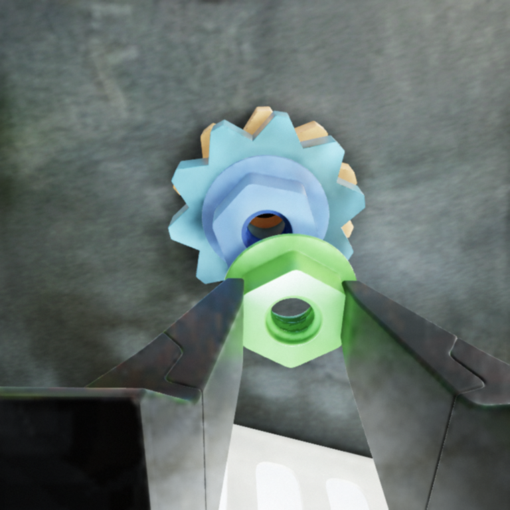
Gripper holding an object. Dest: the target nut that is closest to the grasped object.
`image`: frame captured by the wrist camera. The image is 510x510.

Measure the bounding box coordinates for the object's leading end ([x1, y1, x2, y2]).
[222, 232, 356, 348]
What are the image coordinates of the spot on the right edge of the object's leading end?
(356, 286)
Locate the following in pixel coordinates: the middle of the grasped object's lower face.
(289, 294)
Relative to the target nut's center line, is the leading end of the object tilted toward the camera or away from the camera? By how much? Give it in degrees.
toward, 0.2 degrees
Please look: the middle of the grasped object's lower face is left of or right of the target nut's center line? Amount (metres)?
right, 0.0038 m
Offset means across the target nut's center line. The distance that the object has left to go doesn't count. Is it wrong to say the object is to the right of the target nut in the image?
No
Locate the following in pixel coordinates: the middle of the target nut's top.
(267, 234)
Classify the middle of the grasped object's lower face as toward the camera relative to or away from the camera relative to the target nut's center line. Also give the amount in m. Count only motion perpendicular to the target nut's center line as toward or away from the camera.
away, 0.0159 m
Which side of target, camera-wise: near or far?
Far.
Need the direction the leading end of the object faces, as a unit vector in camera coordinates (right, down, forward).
[-0.01, -0.43, 0.90]
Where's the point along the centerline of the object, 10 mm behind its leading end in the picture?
(292, 316)
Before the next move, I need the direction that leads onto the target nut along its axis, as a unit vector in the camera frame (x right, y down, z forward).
[-0.01, -0.43, 0.90]
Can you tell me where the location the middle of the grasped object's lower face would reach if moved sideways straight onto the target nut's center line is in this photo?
(267, 239)
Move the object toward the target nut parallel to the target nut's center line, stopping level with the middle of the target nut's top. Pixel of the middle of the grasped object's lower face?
(288, 289)
